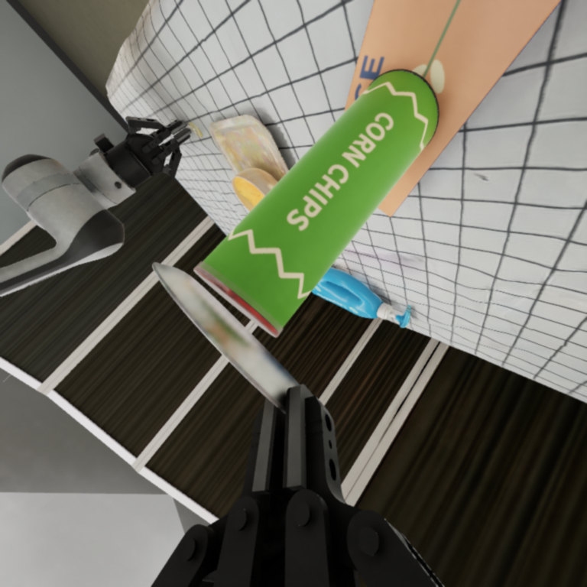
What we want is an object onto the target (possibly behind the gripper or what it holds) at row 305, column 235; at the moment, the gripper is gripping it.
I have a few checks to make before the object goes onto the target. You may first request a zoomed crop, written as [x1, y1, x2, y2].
[110, 170, 390, 450]
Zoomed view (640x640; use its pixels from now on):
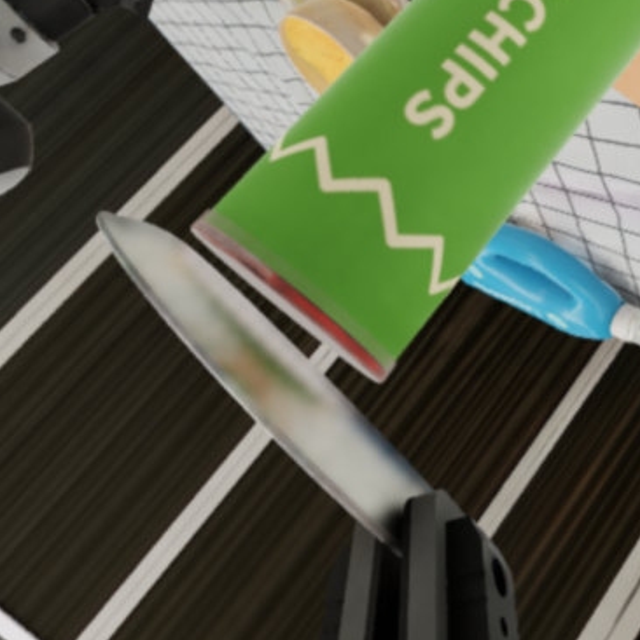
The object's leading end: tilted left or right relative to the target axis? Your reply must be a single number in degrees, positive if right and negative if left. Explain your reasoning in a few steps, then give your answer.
Leading end at (317, 372)
10 mm back along its center line: (291, 397)
If it were straight, that would be at (294, 400)
The difference has a component of 3.8 px left
At about 3.47 px/mm, that's 3.8 / 3.47 = 1.1 mm
Its back end leans asin(1.1 / 10) = 6° that way, so its leading end points right
Final answer: +6
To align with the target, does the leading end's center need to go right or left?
Left
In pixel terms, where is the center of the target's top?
(287, 310)
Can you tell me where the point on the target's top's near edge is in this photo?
(283, 301)
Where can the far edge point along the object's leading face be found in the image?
(314, 364)
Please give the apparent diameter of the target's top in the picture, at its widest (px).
249
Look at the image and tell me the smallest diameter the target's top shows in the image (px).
9
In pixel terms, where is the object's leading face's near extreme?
(322, 389)
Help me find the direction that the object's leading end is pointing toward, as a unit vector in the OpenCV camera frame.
[0.69, -0.69, 0.21]
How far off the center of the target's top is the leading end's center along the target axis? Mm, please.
8.4 mm
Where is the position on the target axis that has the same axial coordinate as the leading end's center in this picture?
(267, 333)
